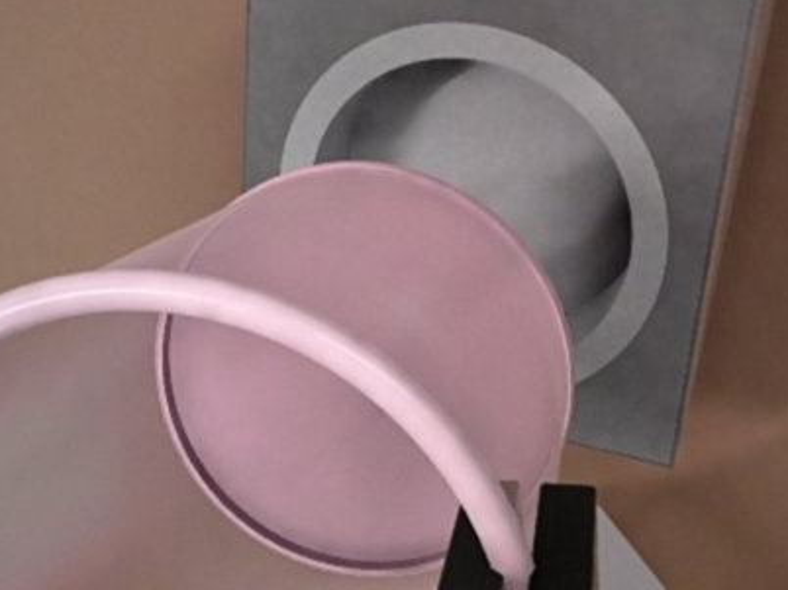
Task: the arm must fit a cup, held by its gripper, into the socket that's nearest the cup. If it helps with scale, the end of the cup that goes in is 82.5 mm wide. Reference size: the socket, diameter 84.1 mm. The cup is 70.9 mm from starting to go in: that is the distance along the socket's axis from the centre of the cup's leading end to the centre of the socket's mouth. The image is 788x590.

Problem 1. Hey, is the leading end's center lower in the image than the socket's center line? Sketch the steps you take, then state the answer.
Leading end at [364, 368], socket at [465, 220]
Gap along the axis ≈ 70.9 mm
Pushed straight in, it lands at [471, 226]
Its miss has a component of 4.9 px toward the bottom of the picture
Scale that way ≈ 3.68 px/mm
Offset = 4.9 / 3.68 = 1.3 mm
Final answer: Yes
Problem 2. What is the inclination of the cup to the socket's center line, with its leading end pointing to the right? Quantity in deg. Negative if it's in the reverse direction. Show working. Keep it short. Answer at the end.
Leading end at [364, 368]
50 mm back along its center line: [283, 481]
If it were straight, that would be at [245, 528]
The difference has a component of 39.7 px to the right
At about 5.99 px/mm, that's 39.7 / 5.99 = 6.6 mm
Its back end leans asin(6.6 / 50) = 8° that way, so its leading end points to the left
Final answer: -8
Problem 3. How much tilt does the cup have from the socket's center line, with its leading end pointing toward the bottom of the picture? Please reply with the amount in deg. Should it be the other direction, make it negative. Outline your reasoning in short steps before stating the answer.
Leading end at [364, 368]
50 mm back along its center line: [283, 481]
If it were straight, that would be at [245, 528]
The difference has a component of 49.0 px toward the top of the picture
At about 5.46 px/mm, that's 49.0 / 5.46 = 9.0 mm
Its back end leans asin(9.0 / 50) = 10° that way, so its leading end points toward the bottom of the picture
Final answer: 10
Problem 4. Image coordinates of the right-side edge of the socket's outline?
[633, 238]
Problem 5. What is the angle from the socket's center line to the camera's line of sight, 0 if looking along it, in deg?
29
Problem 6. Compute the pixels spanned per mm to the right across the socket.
3.9
